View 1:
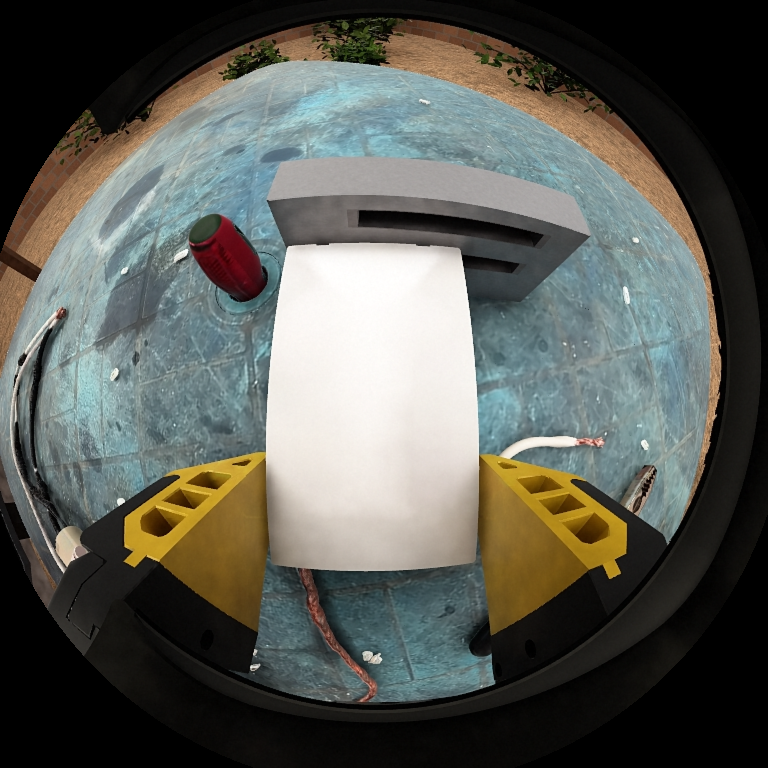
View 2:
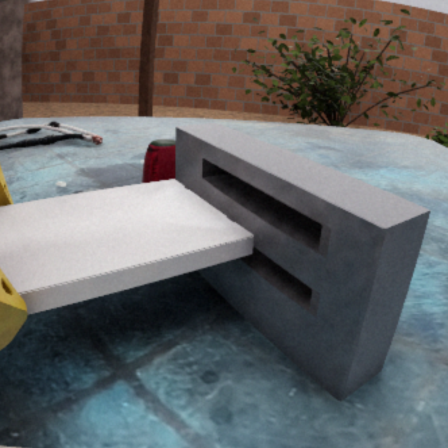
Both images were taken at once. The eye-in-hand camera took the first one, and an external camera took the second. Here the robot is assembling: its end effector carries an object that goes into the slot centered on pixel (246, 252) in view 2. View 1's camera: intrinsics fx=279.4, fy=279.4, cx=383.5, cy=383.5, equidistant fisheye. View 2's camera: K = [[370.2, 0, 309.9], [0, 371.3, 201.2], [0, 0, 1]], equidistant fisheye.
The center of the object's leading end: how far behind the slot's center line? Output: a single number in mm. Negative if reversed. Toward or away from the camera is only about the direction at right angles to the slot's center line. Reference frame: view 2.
+23.2
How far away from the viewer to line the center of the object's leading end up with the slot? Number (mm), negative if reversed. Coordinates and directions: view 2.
-23.2
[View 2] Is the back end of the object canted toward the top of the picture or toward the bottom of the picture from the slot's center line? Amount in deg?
up, 1 deg
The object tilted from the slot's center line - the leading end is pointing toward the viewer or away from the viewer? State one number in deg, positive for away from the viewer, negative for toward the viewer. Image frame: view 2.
+1
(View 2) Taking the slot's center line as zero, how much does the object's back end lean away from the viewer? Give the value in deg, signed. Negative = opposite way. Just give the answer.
-1
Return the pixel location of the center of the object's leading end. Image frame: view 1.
(373, 247)
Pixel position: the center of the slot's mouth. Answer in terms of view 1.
(442, 259)
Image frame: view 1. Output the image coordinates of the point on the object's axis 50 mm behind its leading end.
(372, 362)
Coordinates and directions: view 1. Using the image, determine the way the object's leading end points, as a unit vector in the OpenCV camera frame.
[-0.01, -0.98, 0.20]
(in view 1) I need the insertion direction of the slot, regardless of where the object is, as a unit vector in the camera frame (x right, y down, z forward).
[0.01, -0.98, 0.17]
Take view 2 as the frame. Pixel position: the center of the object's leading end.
(208, 210)
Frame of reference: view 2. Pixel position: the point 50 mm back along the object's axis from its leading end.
(98, 232)
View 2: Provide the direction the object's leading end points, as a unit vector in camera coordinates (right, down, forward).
[0.71, -0.15, 0.69]
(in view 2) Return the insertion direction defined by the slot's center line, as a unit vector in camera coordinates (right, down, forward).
[0.72, -0.17, 0.67]
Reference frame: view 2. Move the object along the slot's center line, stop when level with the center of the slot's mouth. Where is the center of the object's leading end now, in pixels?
(208, 210)
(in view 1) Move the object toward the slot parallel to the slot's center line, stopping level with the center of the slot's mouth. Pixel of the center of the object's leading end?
(373, 247)
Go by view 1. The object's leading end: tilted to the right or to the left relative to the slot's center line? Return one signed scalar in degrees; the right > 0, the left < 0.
-1
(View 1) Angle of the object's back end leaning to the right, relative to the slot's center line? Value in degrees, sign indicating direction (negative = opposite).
+1
